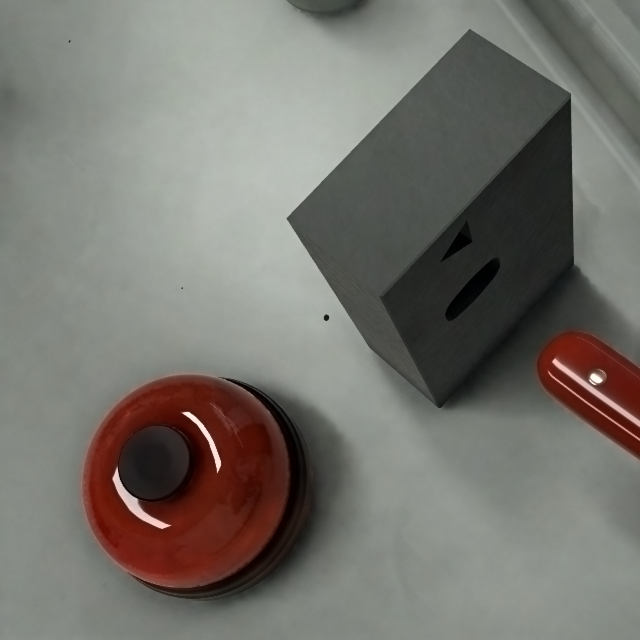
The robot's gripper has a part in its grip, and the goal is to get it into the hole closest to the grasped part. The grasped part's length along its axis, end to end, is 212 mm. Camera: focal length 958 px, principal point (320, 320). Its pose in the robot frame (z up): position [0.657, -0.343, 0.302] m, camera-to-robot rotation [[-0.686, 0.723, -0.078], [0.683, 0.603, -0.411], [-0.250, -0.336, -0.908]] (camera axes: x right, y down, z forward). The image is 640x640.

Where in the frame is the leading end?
(546, 347)
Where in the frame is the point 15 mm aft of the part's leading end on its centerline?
(593, 381)
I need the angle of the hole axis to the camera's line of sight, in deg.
72
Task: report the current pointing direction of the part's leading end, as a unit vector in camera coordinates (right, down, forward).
[-0.63, -0.54, 0.56]
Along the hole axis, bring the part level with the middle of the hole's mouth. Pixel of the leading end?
(473, 289)
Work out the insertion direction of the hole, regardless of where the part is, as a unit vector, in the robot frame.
[0.00, -1.00, 0.00]
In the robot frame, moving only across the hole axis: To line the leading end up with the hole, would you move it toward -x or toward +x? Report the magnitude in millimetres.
0 mm
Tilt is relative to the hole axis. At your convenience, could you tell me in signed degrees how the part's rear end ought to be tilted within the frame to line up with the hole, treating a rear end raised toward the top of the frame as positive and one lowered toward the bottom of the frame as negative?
-2°
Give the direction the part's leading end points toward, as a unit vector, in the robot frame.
[0.00, -0.99, -0.16]
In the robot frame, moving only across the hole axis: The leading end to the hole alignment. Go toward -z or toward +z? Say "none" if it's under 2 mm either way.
none
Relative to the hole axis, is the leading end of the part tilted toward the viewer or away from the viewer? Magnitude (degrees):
9° away
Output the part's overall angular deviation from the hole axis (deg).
9
